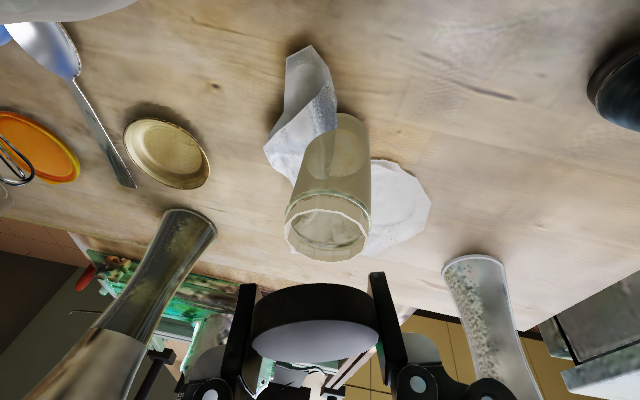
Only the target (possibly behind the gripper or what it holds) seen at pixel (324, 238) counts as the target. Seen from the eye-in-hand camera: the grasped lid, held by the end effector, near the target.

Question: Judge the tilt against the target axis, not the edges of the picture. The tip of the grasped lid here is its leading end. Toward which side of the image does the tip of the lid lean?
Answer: Left
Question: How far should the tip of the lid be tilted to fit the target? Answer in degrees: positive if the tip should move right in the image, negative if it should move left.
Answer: +11°
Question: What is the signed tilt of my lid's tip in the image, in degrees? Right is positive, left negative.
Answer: -11°
